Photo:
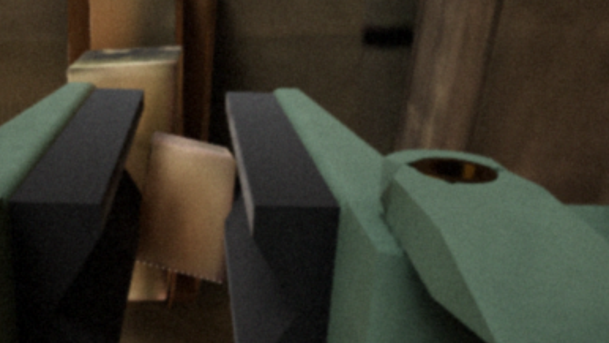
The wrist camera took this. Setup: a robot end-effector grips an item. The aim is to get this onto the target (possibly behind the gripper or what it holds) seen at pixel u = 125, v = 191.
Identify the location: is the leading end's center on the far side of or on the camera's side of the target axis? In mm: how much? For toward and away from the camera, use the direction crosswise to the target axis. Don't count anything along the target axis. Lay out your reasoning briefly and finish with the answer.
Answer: Leading end at [186, 196], target at [125, 191]
Gap along the axis ≈ 4.3 mm
Pushed straight on, it lands at [188, 187]
Its miss has a component of 23.0 px towards the camera
Scale that way ≈ 5.12 px/mm
Offset = 23.0 / 5.12 = 4.5 mm
Answer: 4.5 mm to the camera's side

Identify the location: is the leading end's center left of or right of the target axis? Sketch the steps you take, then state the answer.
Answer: Leading end at [186, 196], target at [125, 191]
Gap along the axis ≈ 4.3 mm
Pushed straight on, it lands at [188, 187]
Its miss has a component of 59.0 px right
Scale that way ≈ 5.64 px/mm
Offset = 59.0 / 5.64 = 10.5 mm
Answer: right

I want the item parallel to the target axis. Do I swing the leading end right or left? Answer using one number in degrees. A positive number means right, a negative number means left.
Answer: 0

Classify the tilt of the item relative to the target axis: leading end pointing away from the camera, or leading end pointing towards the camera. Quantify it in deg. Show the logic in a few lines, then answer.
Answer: If it were straight, the item would be seen about 24° from end-on
It's seen about 11° from end-on
Its tail end leans 24 - 11 = 13° towards the camera, so its leading end points away from the camera
Answer: 13° away

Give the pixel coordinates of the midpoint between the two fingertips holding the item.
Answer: [184, 158]

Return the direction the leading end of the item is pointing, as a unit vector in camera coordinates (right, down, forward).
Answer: [-0.07, -0.15, 0.99]
